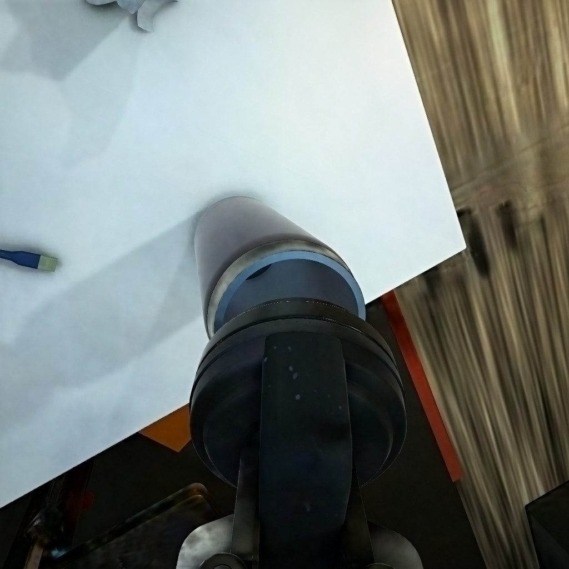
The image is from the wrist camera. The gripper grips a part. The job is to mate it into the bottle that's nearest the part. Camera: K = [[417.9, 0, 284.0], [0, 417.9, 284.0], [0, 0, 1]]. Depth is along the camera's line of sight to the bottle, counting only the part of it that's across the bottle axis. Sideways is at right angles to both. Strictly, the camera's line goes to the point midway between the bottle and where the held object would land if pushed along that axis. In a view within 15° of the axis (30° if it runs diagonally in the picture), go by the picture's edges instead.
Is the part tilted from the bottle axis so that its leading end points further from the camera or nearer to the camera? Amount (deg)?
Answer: nearer, 5°
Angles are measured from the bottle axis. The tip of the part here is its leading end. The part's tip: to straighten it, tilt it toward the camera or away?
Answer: Away, by 5°.
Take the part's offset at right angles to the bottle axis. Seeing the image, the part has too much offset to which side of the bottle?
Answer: The left
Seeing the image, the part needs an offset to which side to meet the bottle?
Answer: The right
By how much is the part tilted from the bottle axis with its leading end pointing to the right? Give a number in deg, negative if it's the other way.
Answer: +18
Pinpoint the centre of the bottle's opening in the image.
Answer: (293, 326)
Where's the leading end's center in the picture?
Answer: (296, 369)
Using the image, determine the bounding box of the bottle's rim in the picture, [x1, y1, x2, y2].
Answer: [222, 258, 358, 388]
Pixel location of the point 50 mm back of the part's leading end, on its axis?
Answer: (298, 481)
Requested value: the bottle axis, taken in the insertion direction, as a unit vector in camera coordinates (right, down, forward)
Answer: [-0.23, -0.30, 0.93]
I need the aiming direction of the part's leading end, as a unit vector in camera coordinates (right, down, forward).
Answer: [0.01, -0.50, 0.86]
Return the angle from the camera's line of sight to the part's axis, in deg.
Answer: 42°
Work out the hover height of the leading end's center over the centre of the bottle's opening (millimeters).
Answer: 40 mm
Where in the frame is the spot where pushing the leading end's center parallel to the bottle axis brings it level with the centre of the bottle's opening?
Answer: (276, 330)
